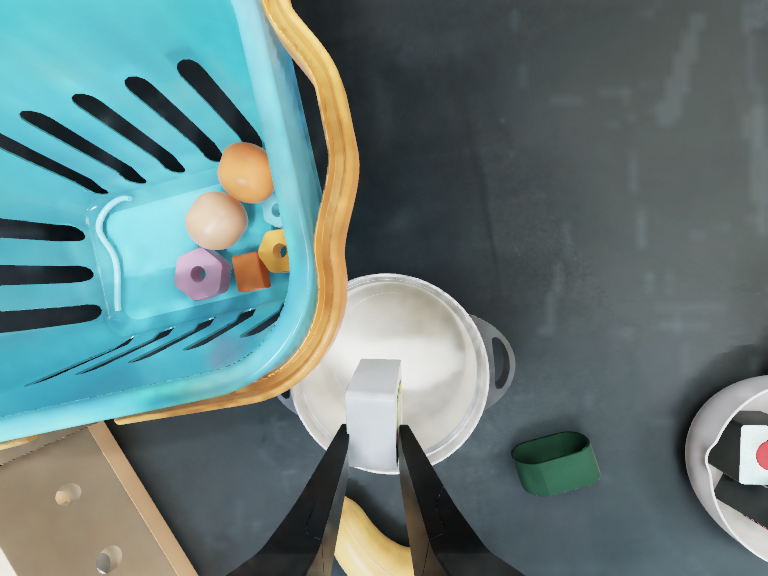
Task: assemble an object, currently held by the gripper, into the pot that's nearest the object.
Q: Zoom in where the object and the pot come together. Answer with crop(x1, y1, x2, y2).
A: crop(180, 180, 570, 570)
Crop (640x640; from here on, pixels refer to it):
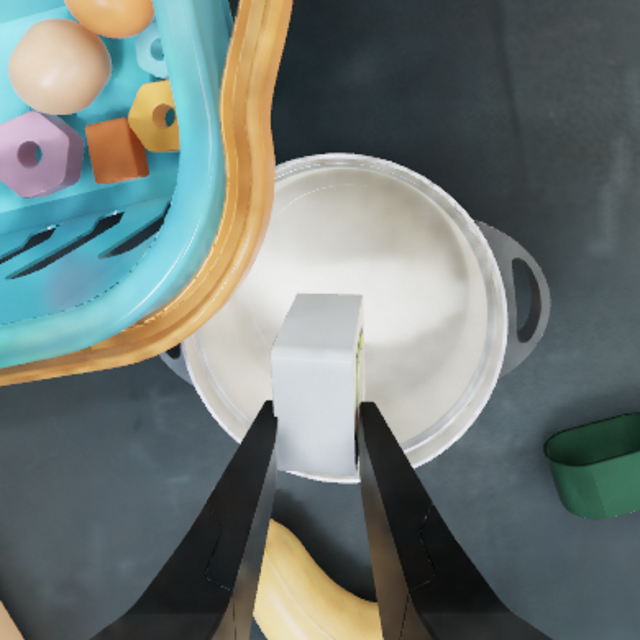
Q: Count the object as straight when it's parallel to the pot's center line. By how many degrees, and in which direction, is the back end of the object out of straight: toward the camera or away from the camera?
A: 11°, away from the camera
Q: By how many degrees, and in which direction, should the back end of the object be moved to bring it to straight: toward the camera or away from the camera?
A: 11°, toward the camera
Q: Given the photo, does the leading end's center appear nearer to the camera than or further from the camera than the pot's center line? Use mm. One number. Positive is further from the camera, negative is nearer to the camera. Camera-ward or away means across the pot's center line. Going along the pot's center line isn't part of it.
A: 5.3
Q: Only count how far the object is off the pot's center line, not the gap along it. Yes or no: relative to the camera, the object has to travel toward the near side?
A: Yes
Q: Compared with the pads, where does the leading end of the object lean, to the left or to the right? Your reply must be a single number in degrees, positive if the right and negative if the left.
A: 9
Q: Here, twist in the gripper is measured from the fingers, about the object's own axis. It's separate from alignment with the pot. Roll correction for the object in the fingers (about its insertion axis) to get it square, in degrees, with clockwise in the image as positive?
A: 4°
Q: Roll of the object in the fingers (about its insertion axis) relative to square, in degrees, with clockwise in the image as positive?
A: -4°
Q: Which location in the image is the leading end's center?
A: (332, 343)
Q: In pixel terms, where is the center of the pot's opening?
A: (337, 318)
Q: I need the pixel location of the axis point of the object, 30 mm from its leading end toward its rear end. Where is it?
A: (317, 401)
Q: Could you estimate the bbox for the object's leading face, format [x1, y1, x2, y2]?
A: [298, 290, 365, 394]
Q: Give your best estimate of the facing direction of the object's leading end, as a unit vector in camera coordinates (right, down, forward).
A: [0.13, -0.21, 0.97]
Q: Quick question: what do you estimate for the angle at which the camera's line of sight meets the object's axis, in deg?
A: 31°
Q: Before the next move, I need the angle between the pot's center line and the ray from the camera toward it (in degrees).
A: 17°
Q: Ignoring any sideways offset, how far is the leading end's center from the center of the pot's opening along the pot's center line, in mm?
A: 9.8 mm
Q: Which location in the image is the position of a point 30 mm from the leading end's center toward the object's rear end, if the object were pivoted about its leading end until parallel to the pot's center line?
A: (321, 381)
